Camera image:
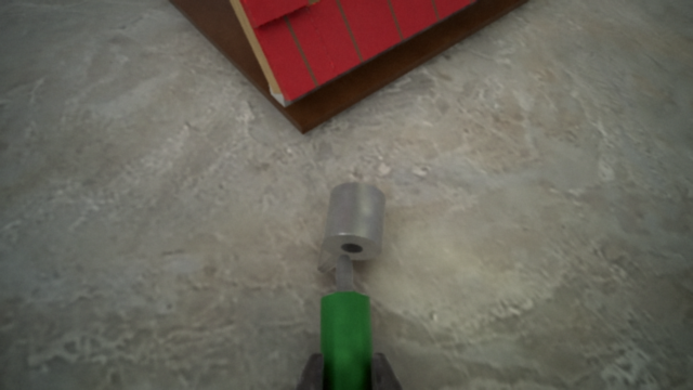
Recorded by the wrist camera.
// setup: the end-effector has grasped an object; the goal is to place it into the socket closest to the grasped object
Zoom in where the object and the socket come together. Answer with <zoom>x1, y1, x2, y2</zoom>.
<zoom>270, 220, 420, 370</zoom>
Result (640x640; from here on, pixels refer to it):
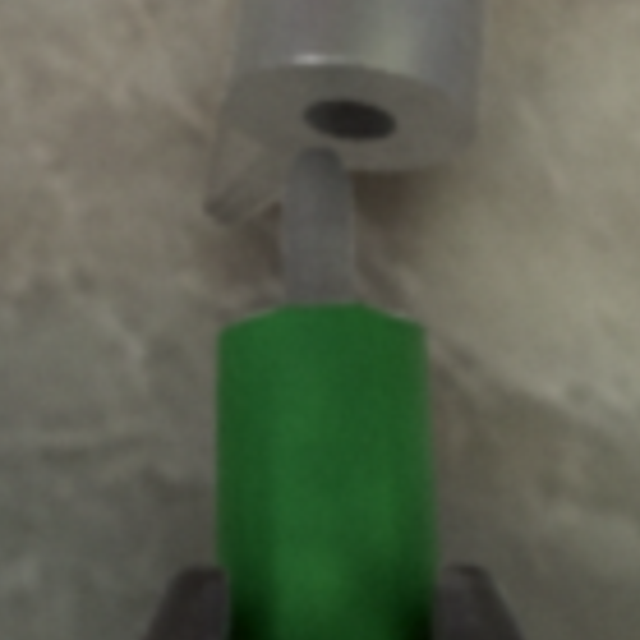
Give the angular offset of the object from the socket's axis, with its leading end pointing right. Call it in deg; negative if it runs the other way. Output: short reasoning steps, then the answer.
Leading end at [316, 153]
30 mm back along its center line: [327, 597]
If it were straight, that would be at [258, 594]
The difference has a component of 68.9 px right
At about 15.84 px/mm, that's 68.9 / 15.84 = 4.3 mm
Its back end leans asin(4.3 / 30) = 8° that way, so its leading end points left
Answer: -8
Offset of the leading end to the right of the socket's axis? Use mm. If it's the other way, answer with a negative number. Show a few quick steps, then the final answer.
Leading end at [316, 153], socket at [349, 120]
Gap along the axis ≈ 2.7 mm
Pushed straight in, it lands at [320, 119]
Its miss has a component of 28.8 px left
Scale that way ≈ 13.49 px/mm
Offset = 28.8 / 13.49 = 2.1 mm
Answer: -2.1
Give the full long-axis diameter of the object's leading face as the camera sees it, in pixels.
57 px
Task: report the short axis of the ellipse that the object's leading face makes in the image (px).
22 px
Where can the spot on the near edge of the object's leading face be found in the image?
[317, 141]
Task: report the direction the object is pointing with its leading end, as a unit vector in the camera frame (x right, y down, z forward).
[-0.03, -0.85, 0.53]
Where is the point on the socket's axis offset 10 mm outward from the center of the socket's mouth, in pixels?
[334, 250]
